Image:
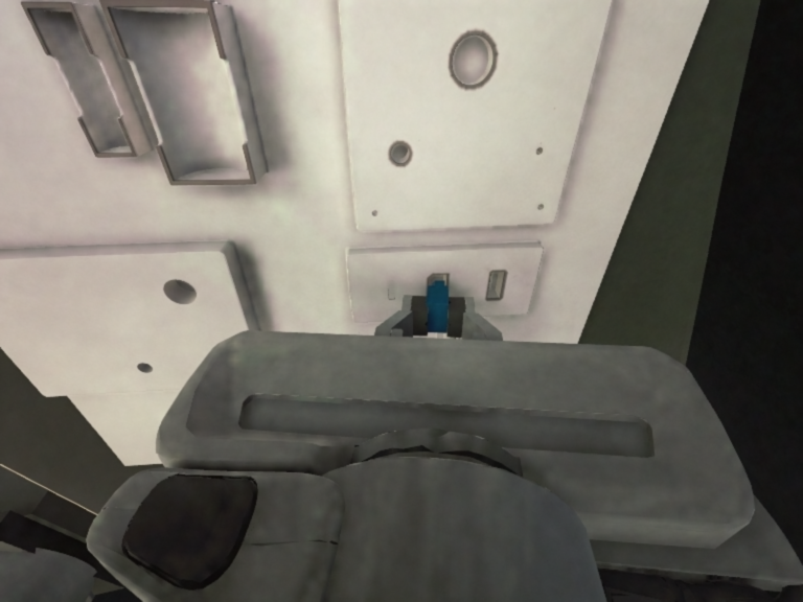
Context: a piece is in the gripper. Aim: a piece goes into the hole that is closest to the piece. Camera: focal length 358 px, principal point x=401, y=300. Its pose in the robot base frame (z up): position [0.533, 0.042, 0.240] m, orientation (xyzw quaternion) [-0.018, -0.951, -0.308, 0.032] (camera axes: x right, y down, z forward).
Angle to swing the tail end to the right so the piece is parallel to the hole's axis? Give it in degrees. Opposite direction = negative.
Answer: 10

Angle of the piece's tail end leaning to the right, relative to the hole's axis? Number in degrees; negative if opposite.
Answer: -10

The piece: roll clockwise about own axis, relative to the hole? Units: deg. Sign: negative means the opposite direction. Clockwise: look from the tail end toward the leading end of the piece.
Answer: -3

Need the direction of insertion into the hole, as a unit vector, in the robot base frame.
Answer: [0.00, 0.00, -1.00]

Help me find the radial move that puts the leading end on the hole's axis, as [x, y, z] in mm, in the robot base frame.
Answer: [0.1, -0.1, 0.0]

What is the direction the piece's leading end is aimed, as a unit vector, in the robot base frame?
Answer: [-0.17, -0.01, -0.99]
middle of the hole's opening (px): x=437, y=288
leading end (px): x=438, y=291
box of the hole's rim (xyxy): [427, 274, 446, 301]
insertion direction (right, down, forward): [-0.07, -0.58, 0.81]
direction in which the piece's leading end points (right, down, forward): [0.10, -0.59, 0.80]
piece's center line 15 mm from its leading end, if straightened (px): x=442, y=306
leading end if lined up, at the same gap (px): x=438, y=291
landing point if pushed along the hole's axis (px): x=437, y=288
